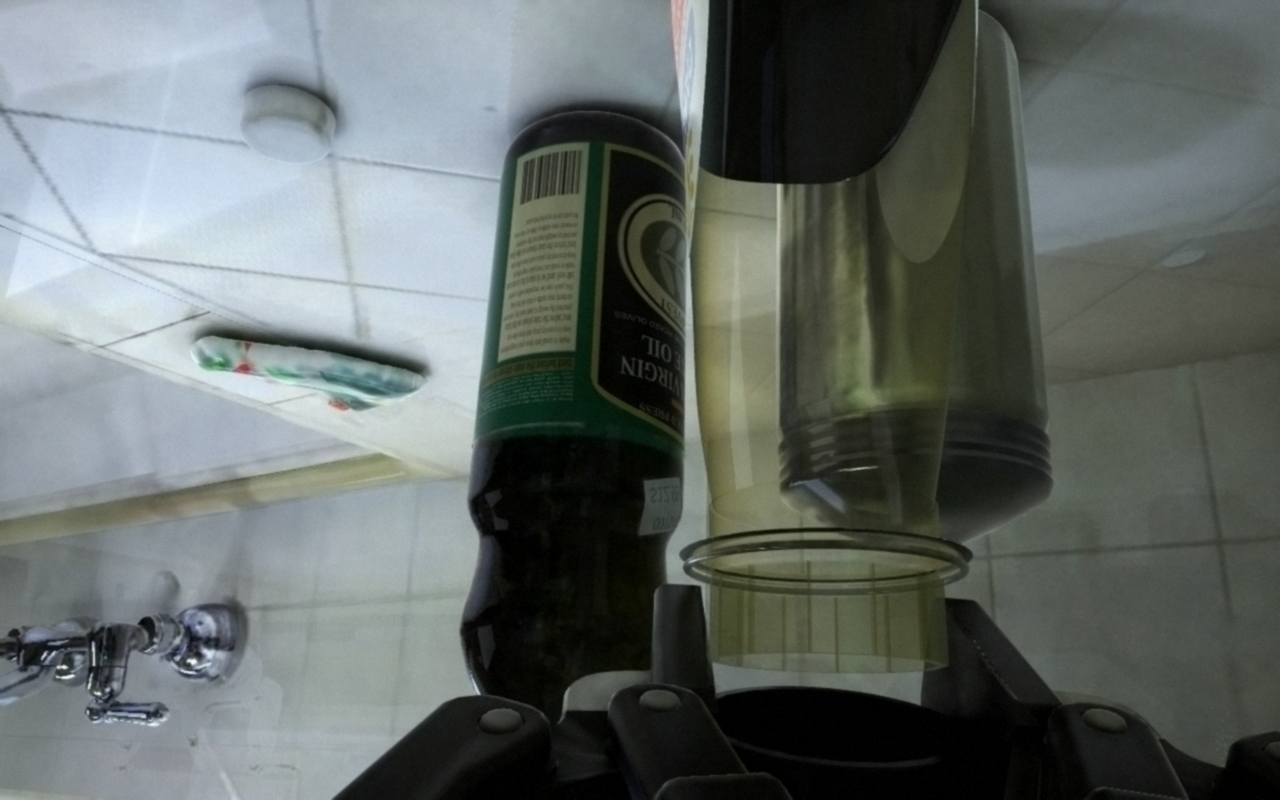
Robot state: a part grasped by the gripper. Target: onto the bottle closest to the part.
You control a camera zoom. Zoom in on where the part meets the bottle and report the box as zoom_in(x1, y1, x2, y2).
zoom_in(540, 300, 1040, 800)
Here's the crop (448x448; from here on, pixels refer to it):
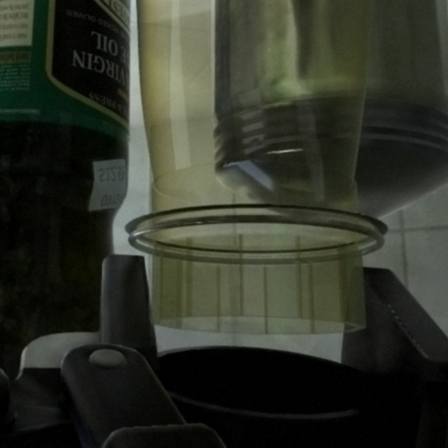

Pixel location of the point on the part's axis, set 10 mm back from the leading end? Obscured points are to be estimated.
(255, 439)

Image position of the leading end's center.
(258, 376)

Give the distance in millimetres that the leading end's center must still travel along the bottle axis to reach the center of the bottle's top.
7.9 mm

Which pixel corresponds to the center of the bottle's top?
(255, 326)

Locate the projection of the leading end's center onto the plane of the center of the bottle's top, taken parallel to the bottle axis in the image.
(256, 326)

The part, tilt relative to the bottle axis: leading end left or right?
Right

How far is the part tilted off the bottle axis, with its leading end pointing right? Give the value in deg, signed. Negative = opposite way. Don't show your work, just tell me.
4

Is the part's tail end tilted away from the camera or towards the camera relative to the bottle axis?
Away

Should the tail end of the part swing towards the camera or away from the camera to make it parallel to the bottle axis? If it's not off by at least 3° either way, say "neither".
Towards

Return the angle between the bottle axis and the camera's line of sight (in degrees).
85°

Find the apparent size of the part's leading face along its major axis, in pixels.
259 px

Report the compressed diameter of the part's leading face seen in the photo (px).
70 px

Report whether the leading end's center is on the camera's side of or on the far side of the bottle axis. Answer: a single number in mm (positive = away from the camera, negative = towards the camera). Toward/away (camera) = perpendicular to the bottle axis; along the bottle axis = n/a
-0.4

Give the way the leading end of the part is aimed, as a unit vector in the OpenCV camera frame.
[0.05, -1.00, 0.03]
